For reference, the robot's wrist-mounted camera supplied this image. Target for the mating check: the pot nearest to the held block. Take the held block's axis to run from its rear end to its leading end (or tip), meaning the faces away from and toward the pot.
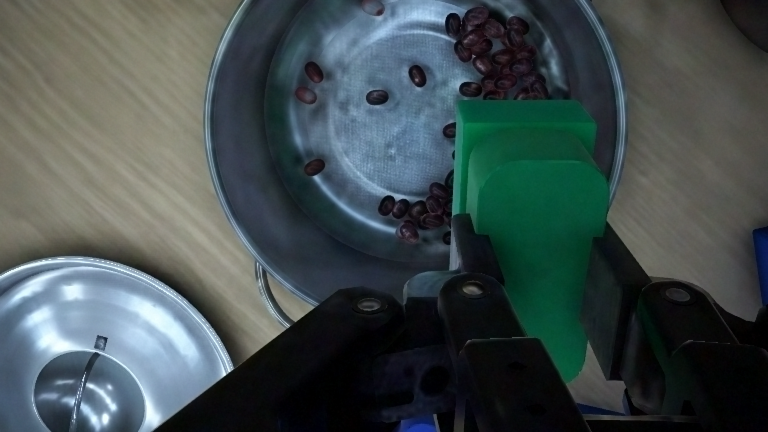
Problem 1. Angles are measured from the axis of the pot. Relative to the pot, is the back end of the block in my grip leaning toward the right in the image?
Yes

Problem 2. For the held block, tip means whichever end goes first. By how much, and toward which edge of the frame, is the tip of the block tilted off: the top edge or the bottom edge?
11.6° toward the top edge

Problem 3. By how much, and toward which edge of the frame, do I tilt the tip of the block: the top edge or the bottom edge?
11.6° toward the bottom edge

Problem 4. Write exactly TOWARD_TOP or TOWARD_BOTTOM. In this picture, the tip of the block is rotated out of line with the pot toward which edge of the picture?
TOWARD_TOP

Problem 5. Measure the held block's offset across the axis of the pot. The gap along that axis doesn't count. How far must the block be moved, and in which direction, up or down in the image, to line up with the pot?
18.6 mm up

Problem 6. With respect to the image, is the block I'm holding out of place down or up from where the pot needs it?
down

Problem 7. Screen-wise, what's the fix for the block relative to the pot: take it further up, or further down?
Take it further up on the screen.

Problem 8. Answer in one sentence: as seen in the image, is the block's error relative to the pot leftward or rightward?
Its error is rightward.

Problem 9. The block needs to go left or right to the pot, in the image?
Left
